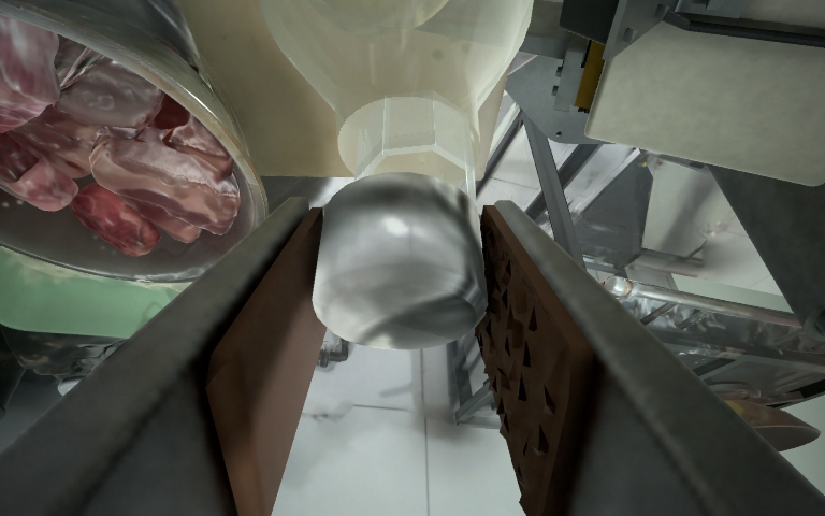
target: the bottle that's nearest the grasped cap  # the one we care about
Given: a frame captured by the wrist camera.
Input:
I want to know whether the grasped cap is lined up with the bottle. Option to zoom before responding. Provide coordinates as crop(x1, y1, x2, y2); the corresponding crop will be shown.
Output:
crop(310, 80, 620, 390)
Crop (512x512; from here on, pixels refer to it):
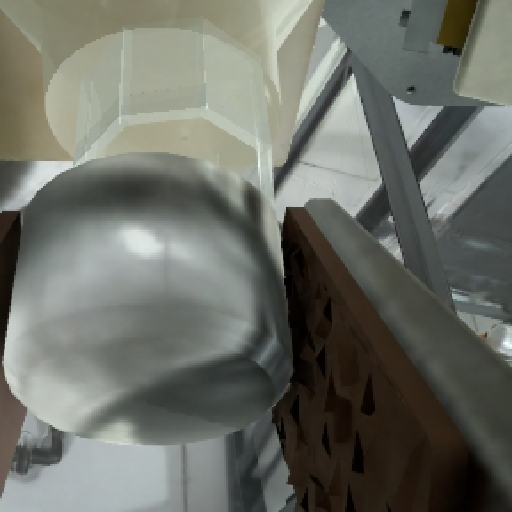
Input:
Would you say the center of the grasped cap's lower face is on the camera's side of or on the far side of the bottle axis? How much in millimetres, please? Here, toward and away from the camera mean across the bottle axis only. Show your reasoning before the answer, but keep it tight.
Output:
Leading end at (151, 242), bottle at (176, 186)
Gap along the axis ≈ 6.4 mm
Pushed straight on, it lands at (150, 202)
Its miss has a component of 15.4 px away from the camera
Scale that way ≈ 5.75 px/mm
Offset = 15.4 / 5.75 = 2.7 mm
So: 2.7 mm to the far side
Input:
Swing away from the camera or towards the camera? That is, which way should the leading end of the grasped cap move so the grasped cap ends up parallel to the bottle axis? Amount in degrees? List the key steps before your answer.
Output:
If it were straight, the grasped cap would be seen about 50° from end-on
It's seen about 53° from end-on
Its tail end leans 53 - 50 = 3° away from the camera, so its leading end points towards the camera
So: 3° away
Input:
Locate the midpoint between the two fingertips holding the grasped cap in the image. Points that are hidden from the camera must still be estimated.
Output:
(149, 306)
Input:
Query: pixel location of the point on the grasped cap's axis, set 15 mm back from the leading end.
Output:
(148, 355)
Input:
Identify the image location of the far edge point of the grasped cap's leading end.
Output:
(153, 310)
